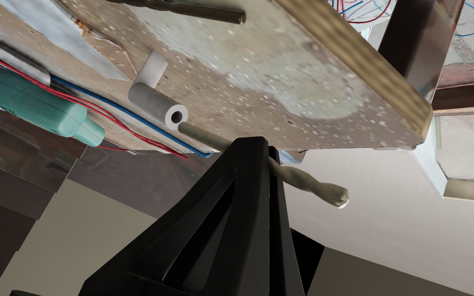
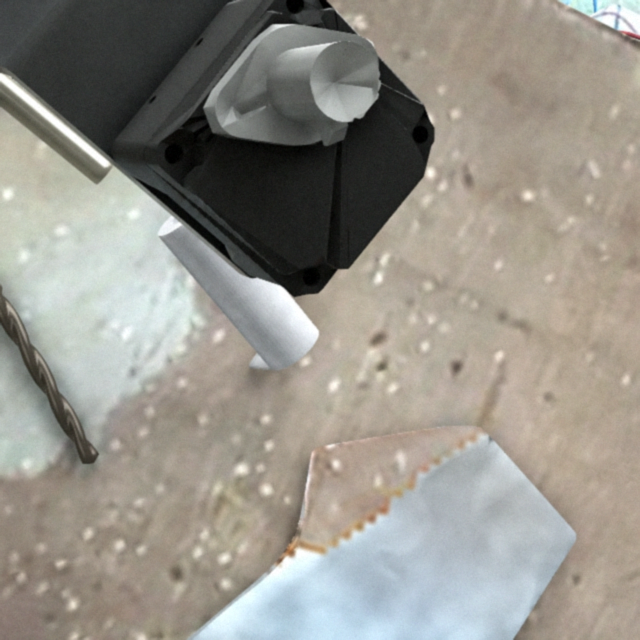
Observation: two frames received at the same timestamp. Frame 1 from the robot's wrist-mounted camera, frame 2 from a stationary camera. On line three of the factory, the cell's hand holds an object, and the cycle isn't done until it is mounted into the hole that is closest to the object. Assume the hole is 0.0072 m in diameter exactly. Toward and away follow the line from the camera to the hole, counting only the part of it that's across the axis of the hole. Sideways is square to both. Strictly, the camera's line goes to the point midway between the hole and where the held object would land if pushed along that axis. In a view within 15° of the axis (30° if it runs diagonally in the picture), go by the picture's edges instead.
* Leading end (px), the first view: (183, 127)
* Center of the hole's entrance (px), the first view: (176, 117)
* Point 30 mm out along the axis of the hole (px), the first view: (209, 137)
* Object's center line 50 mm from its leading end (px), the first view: (243, 154)
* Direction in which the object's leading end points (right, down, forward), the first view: [-0.59, -0.26, 0.77]
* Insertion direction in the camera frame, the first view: [-0.65, -0.39, 0.65]
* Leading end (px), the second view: (105, 174)
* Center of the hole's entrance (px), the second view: (182, 214)
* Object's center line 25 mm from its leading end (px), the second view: (12, 98)
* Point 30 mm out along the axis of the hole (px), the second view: (97, 112)
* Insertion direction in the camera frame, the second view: [0.58, 0.72, 0.37]
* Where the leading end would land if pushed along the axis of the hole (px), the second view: (160, 239)
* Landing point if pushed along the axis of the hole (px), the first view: (163, 114)

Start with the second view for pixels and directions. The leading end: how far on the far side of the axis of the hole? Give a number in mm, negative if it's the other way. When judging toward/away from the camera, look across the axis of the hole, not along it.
-5

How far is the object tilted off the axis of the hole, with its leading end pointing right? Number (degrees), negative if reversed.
10.6

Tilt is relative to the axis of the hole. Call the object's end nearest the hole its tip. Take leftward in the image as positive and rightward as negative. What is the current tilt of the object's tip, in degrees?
-10.6°

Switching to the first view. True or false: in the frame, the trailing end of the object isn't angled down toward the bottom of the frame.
True

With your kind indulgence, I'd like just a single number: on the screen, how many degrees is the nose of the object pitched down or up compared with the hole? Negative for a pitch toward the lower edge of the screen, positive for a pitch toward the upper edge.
-4.5°
